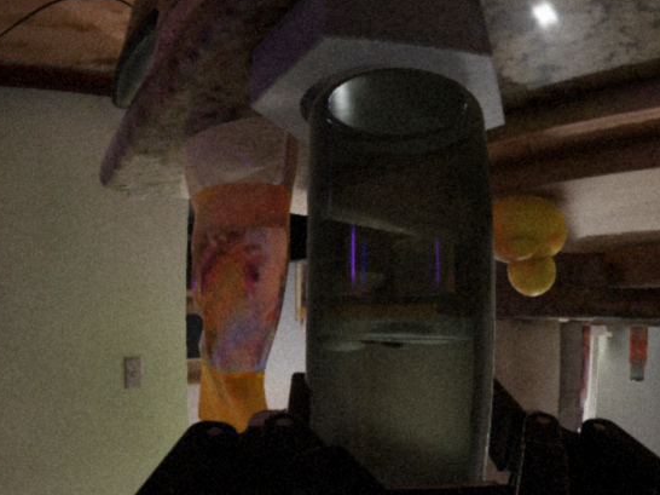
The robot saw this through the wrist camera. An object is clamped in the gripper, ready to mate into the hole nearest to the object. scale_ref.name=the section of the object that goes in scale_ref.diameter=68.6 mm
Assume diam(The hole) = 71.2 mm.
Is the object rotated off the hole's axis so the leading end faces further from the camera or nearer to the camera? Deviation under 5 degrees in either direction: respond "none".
none

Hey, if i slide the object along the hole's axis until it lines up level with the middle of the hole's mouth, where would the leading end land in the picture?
(395, 98)

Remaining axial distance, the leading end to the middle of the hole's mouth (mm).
3.7 mm

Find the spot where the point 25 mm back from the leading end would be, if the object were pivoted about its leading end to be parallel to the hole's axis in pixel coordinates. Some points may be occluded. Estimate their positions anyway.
(399, 162)

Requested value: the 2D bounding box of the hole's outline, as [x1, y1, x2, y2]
[299, 63, 468, 142]

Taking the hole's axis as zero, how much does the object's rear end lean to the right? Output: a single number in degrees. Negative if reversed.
-1

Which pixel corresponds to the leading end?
(395, 106)

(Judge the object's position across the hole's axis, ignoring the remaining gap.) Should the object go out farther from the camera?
Yes

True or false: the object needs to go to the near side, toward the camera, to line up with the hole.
False

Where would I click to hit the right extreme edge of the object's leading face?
(471, 107)

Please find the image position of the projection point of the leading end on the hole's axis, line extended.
(385, 117)

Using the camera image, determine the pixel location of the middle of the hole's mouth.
(384, 109)

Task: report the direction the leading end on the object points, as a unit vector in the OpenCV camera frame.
[0.01, -1.00, -0.04]

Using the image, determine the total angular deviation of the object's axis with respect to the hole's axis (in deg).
1
